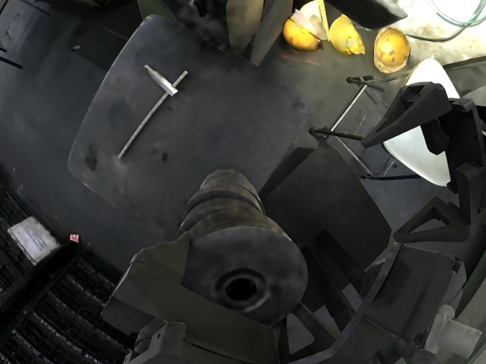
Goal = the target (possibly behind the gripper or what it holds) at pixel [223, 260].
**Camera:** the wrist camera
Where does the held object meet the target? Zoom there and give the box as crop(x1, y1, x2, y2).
crop(120, 110, 360, 350)
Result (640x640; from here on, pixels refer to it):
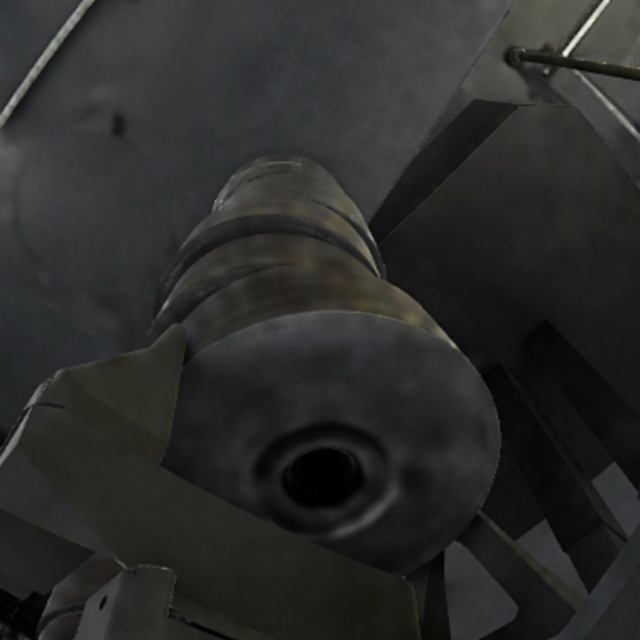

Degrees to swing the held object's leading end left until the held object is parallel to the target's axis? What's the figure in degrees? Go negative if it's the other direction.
-6

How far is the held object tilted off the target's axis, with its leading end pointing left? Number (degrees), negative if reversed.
+6

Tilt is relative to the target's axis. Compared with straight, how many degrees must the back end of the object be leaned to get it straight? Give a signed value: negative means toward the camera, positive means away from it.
+2°

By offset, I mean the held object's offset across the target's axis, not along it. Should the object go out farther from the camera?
Yes

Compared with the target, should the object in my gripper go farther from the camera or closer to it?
It should go farther from the camera.
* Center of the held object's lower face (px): [307, 407]
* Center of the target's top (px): [275, 399]
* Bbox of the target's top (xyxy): [135, 266, 416, 503]
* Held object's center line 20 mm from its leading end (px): [314, 441]
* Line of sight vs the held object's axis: 31°
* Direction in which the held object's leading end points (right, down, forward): [-0.14, -0.15, 0.98]
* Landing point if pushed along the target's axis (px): [306, 390]
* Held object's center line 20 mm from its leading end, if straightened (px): [307, 443]
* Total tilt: 6°
